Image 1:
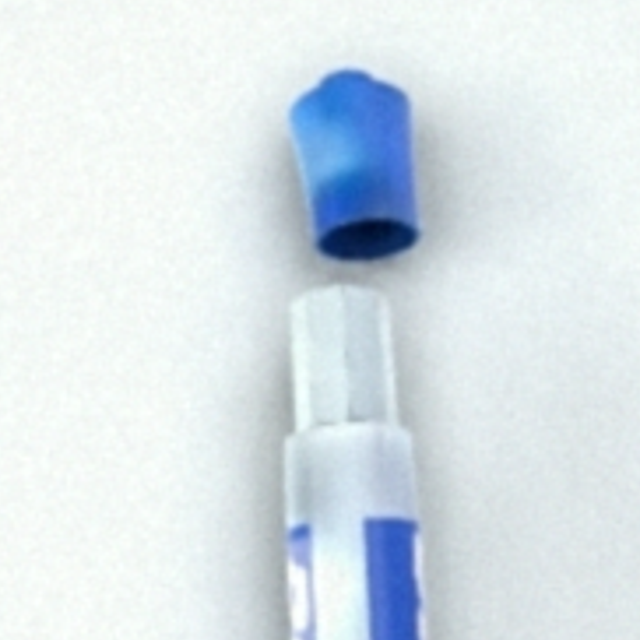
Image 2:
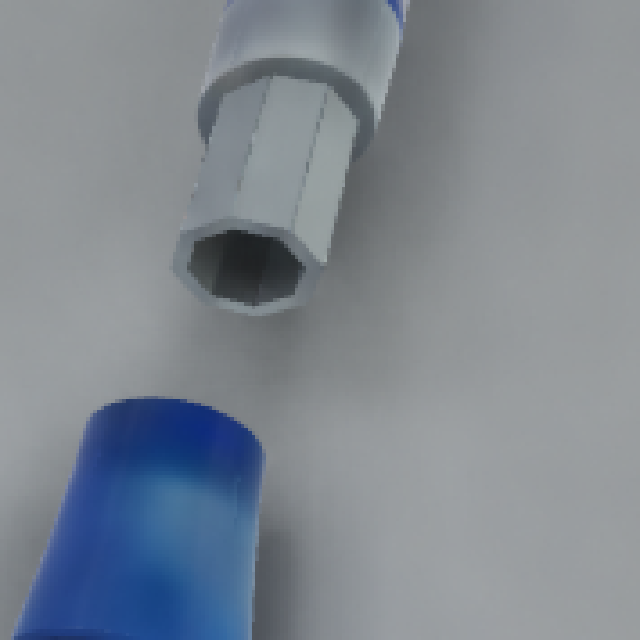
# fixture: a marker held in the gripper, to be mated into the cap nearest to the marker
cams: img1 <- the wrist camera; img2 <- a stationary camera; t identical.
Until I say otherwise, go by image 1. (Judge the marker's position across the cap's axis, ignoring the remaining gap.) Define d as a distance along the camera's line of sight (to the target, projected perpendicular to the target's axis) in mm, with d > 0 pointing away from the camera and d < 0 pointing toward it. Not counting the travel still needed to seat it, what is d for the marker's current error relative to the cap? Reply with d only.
-9.5

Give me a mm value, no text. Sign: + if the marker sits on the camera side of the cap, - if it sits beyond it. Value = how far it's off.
9.5

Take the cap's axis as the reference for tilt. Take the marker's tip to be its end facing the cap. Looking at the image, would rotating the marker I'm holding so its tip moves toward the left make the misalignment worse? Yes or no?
No

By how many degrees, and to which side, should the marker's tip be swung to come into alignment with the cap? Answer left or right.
3 degrees, left

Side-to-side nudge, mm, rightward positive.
4.9 mm

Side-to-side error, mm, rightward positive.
-4.9 mm

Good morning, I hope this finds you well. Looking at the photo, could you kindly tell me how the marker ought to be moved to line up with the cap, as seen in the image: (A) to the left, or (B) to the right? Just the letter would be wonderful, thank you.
B
